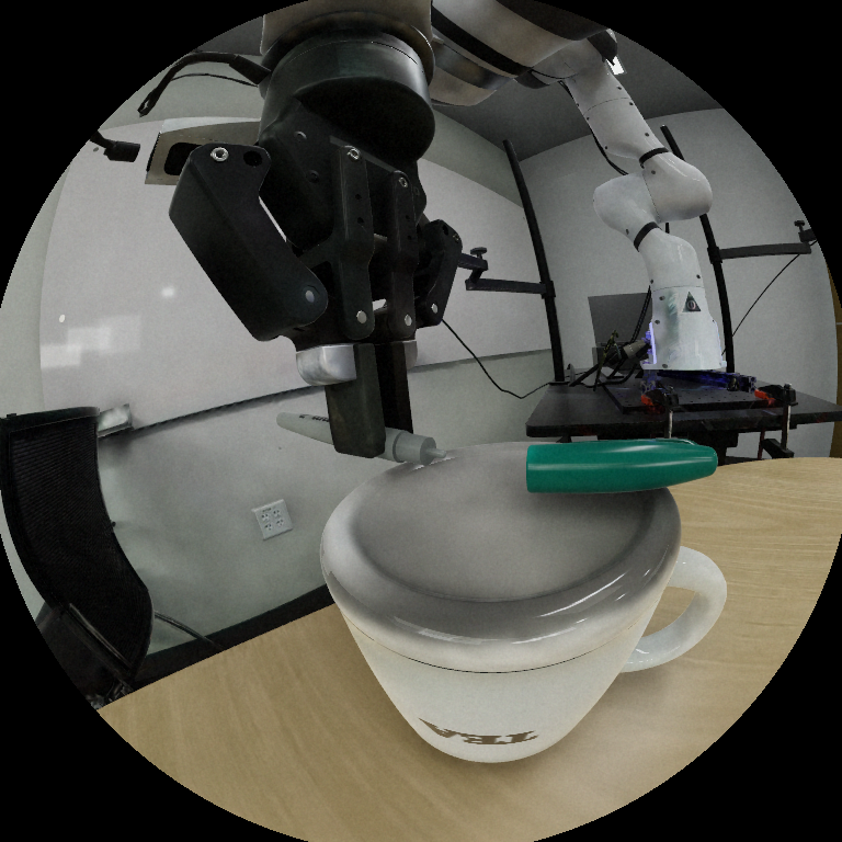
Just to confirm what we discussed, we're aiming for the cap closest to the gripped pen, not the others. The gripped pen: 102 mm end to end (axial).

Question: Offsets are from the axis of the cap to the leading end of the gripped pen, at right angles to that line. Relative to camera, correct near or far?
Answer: Near
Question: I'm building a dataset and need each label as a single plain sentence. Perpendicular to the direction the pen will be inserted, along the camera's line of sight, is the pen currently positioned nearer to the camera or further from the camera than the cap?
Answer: It is positioned further from the camera.
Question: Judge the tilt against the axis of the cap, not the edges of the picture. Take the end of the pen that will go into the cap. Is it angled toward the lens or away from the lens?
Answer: Toward the lens
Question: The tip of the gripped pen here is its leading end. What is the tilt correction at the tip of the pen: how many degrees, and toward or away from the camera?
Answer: 5° away from the camera
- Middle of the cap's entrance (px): [529, 468]
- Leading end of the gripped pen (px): [446, 455]
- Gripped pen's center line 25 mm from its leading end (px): [385, 442]
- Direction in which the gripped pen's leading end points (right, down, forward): [0.81, 0.11, -0.57]
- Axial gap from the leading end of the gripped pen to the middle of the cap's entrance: 27 mm
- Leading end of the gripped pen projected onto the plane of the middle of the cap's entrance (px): [532, 453]
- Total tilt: 11°
